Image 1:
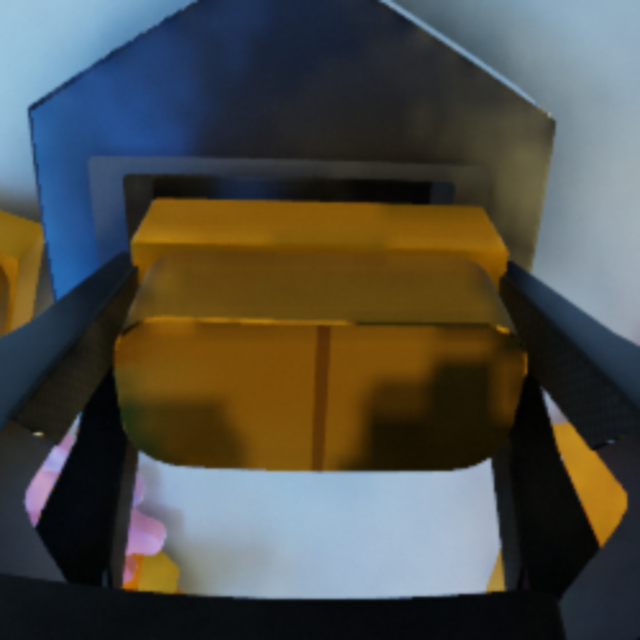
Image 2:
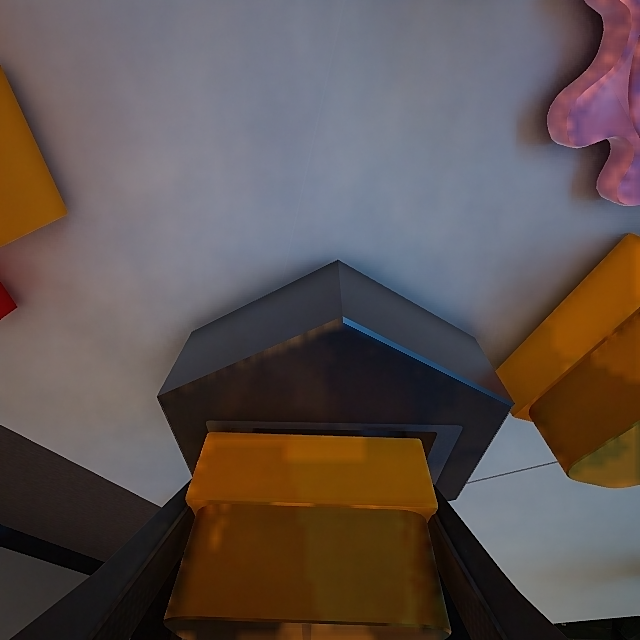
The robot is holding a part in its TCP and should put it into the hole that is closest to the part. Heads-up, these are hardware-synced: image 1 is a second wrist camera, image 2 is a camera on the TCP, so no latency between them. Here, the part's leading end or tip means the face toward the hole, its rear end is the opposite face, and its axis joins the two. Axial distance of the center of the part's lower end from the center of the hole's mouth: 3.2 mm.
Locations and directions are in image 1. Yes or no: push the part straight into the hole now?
No. Move the part 6 mm to the left and 3 mm toward the viewer. Then push it straight in.
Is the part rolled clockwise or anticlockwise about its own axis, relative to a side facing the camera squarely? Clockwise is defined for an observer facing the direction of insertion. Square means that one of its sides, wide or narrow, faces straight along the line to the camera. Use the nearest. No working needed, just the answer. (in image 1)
Clockwise
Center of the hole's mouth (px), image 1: (286, 253)
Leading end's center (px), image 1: (316, 275)
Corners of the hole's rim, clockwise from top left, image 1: (122, 173), (455, 182), (437, 324), (136, 315)
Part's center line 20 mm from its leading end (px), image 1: (318, 331)
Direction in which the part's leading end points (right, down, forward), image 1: [0.00, -0.42, 0.91]
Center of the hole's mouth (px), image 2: (331, 458)
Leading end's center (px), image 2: (313, 462)
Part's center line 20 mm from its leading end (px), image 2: (310, 534)
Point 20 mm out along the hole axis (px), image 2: (333, 525)
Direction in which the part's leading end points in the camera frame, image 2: [0.02, -0.60, 0.80]
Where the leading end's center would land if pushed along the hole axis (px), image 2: (314, 452)
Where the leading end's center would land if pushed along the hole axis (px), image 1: (316, 267)
